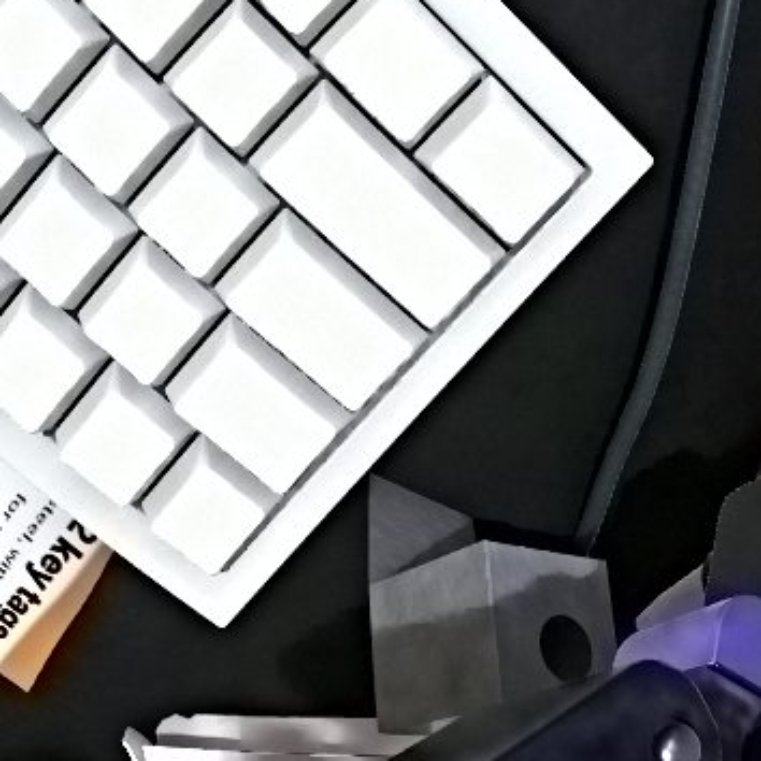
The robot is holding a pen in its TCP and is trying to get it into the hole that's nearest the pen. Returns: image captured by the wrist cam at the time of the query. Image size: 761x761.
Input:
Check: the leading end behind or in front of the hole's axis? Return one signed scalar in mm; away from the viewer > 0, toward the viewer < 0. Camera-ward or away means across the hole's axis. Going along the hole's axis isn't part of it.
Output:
2.4

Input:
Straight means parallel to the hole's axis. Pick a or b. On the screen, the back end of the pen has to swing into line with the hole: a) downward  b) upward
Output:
a

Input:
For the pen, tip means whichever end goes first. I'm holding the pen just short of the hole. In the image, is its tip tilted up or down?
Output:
Down

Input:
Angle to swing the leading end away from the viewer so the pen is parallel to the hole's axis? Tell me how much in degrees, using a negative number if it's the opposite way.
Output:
-2
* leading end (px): (644, 626)
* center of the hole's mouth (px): (566, 648)
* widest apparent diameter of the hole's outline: 70 px
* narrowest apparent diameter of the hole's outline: 50 px
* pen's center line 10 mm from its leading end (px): (692, 604)
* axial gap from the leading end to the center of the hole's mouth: 14.6 mm
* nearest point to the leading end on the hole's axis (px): (634, 628)
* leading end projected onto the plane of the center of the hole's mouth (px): (576, 646)
